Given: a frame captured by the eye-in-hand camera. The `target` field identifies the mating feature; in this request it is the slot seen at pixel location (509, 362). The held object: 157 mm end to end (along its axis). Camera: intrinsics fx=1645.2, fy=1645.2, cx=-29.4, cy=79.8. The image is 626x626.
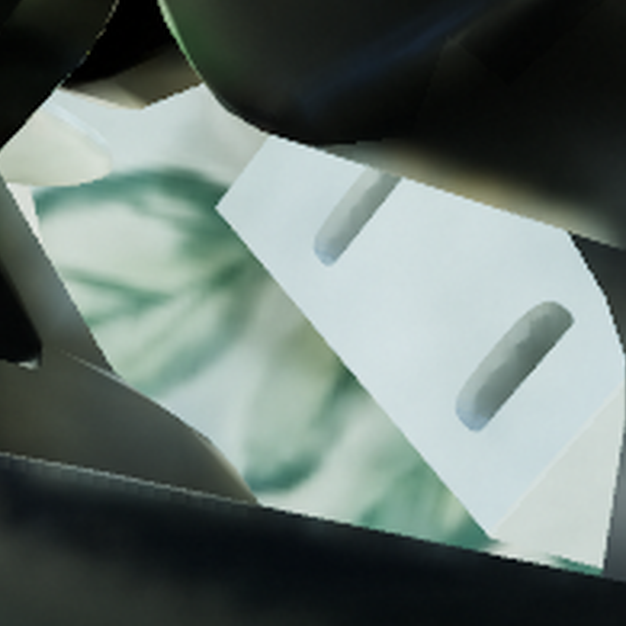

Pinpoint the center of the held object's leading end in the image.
(109, 168)
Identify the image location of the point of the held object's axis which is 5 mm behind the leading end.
(57, 150)
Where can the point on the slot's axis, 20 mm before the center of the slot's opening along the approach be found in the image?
(382, 313)
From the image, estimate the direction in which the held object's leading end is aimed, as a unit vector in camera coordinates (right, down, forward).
[0.88, 0.32, 0.35]
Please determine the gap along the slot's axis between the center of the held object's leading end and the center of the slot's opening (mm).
48.4
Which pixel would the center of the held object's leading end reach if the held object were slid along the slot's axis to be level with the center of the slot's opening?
(450, 305)
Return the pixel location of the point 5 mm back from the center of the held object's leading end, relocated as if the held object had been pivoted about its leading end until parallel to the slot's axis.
(65, 150)
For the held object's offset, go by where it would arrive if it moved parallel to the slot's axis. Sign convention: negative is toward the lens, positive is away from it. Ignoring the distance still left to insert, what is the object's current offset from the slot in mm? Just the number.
8.6
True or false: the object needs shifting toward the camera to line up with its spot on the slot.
True
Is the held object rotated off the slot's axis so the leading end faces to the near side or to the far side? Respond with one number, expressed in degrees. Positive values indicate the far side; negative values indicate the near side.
-15
